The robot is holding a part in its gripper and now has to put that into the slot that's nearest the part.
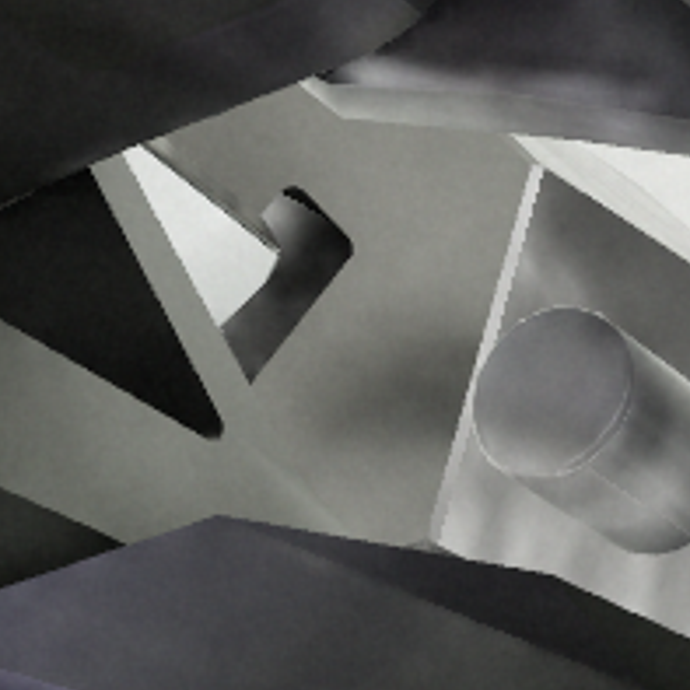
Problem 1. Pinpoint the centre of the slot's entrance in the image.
(238, 320)

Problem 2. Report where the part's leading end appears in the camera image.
(211, 308)

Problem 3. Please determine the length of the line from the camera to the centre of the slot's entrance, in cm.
16.6 cm

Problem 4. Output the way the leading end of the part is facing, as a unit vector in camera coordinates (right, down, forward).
[0.61, 0.50, 0.61]

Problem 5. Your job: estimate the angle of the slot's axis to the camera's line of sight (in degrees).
46.5°

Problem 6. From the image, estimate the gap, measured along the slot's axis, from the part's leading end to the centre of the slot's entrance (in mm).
6.6 mm

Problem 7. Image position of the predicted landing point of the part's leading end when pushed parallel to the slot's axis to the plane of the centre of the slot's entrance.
(286, 347)

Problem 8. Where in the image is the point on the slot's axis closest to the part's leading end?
(163, 281)

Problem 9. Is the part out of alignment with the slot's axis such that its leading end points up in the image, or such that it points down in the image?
down

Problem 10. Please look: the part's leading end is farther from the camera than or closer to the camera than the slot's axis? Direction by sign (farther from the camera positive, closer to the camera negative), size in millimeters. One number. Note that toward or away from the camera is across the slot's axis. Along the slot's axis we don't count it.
-4.6

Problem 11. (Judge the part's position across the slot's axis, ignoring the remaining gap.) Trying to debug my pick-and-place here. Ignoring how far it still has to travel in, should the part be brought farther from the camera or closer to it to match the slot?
Farther

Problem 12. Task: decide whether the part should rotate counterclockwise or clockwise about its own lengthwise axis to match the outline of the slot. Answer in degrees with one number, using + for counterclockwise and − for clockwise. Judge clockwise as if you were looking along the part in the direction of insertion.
8.7

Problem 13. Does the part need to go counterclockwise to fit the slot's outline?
Yes

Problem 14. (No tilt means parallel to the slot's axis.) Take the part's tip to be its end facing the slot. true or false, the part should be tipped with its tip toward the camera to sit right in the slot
false

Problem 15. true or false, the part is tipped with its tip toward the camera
true

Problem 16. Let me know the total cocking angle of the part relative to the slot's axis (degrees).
7.2°
